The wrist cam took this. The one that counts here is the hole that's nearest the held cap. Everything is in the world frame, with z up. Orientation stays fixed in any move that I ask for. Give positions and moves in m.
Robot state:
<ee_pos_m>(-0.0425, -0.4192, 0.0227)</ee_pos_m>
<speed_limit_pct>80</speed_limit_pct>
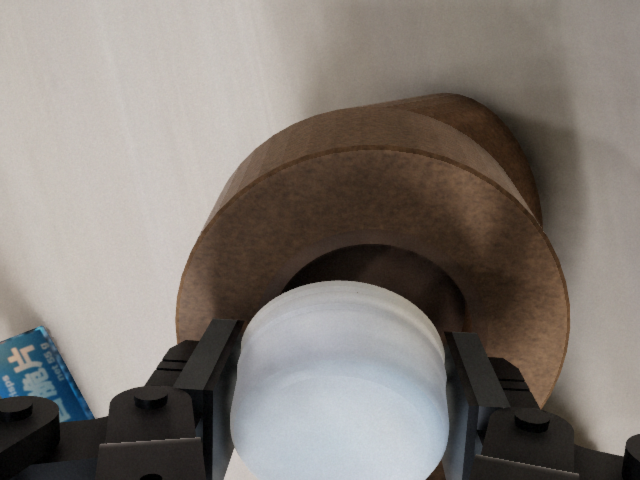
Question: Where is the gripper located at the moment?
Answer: (-0.0425, -0.4192, 0.0227)
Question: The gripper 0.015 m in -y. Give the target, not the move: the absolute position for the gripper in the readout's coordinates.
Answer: (-0.0425, -0.4342, 0.0227)
